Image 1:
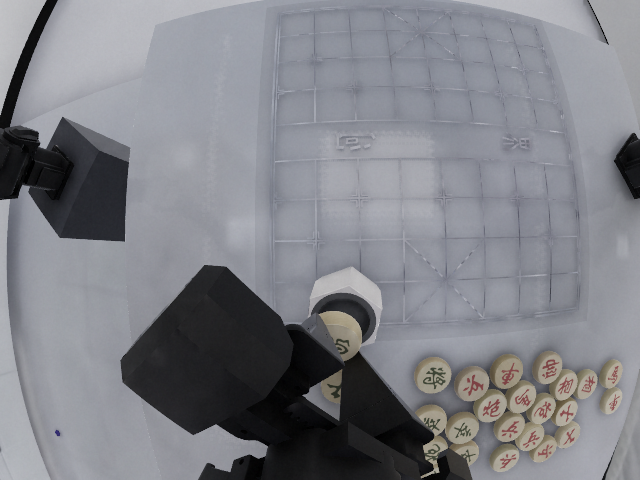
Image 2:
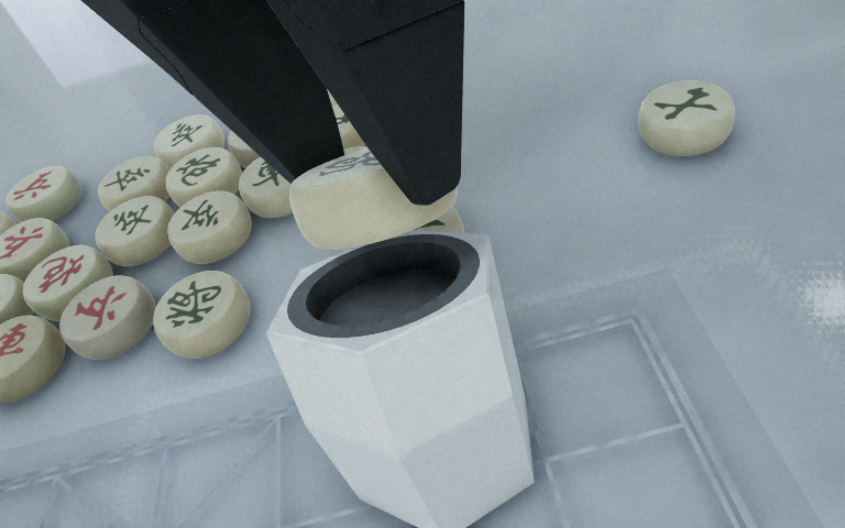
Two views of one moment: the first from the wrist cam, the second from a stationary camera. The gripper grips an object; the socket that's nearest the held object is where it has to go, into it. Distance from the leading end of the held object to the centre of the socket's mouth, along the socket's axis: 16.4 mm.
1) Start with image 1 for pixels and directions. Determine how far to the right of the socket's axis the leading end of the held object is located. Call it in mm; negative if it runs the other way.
-5.0
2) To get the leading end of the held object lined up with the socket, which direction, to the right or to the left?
right
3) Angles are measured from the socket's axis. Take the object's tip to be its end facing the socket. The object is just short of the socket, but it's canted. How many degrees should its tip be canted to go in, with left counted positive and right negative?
-2°
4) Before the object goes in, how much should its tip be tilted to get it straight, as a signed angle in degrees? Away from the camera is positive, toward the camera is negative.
+6°
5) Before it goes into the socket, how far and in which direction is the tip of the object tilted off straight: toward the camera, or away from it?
6° toward the camera
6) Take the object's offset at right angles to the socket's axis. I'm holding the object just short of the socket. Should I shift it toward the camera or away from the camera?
I should shift it away from the camera.
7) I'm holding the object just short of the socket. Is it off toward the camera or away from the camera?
It's off toward the camera.
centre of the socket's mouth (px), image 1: [343, 321]
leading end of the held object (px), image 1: [334, 331]
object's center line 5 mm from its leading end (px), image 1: [333, 335]
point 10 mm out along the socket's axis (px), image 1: [342, 329]
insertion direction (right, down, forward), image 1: [0.13, -0.30, 0.95]
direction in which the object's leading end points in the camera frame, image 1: [0.10, -0.39, 0.91]
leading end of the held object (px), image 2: [382, 218]
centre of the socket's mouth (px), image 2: [382, 279]
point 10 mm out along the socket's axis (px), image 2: [370, 243]
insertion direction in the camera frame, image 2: [0.24, 0.87, 0.43]
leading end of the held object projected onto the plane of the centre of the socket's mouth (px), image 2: [401, 280]
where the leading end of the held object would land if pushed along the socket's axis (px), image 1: [336, 318]
